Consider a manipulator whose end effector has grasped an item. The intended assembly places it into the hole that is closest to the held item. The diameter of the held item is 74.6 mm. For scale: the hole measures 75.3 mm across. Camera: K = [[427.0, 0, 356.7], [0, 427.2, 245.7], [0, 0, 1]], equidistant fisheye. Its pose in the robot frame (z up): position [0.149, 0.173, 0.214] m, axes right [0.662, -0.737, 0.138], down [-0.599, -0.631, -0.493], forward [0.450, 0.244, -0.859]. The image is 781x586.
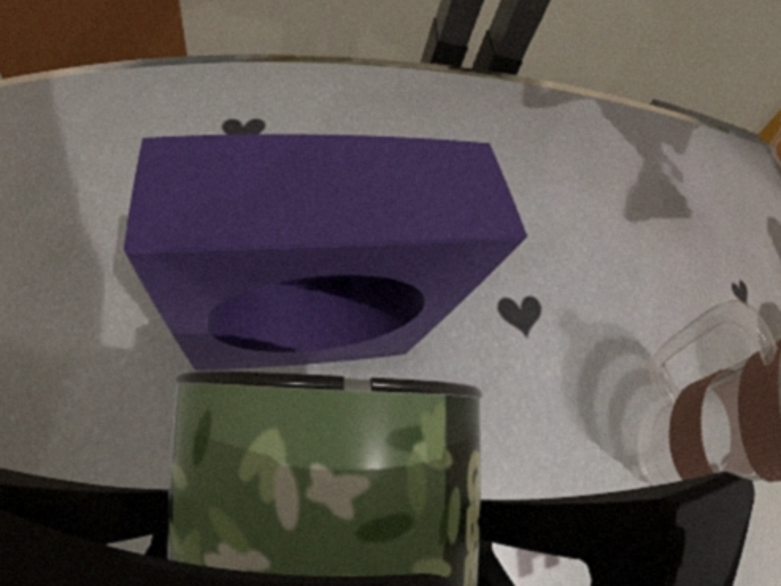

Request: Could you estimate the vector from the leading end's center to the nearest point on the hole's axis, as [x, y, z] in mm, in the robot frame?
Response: [1.8, -1.5, -33.2]
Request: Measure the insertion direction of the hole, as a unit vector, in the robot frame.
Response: [0.63, 0.77, 0.00]
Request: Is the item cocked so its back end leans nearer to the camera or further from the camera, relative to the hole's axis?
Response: further
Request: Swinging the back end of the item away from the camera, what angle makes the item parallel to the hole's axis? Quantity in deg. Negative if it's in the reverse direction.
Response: -4.9
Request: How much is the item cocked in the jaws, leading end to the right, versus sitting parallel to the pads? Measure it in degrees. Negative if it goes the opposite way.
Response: 0.4
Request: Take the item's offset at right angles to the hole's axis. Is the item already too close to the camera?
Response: Yes
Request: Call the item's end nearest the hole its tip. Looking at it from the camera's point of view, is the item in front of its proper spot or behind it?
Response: front
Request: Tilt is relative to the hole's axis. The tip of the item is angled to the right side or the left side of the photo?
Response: It is angled to the right side.
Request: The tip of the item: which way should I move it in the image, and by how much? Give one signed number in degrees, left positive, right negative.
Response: 10.0°
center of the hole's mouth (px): [316, 322]
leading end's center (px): [328, 391]
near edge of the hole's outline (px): [310, 275]
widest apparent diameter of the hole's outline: 220 px
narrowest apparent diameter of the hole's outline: 73 px
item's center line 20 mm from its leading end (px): [325, 471]
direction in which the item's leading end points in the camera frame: [0.03, -0.91, 0.41]
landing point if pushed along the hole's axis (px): [314, 282]
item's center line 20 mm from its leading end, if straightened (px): [340, 471]
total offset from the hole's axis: 33.3 mm
